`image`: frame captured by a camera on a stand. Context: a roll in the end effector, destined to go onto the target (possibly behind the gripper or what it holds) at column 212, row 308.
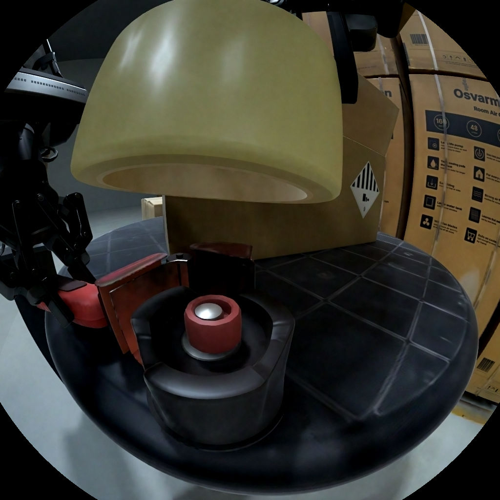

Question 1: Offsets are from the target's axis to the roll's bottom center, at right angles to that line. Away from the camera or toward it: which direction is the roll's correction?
Toward the camera.
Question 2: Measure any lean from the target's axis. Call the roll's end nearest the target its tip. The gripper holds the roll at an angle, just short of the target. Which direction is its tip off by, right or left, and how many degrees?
Left, 5 degrees
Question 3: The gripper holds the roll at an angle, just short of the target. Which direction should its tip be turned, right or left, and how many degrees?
Right, 5 degrees
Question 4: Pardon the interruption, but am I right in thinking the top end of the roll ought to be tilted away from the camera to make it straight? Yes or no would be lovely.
No
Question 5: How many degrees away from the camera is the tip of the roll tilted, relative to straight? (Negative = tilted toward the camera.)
-9°
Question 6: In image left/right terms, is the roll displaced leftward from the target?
Yes
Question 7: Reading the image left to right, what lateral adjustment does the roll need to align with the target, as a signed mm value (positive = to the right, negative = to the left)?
+2.0 mm
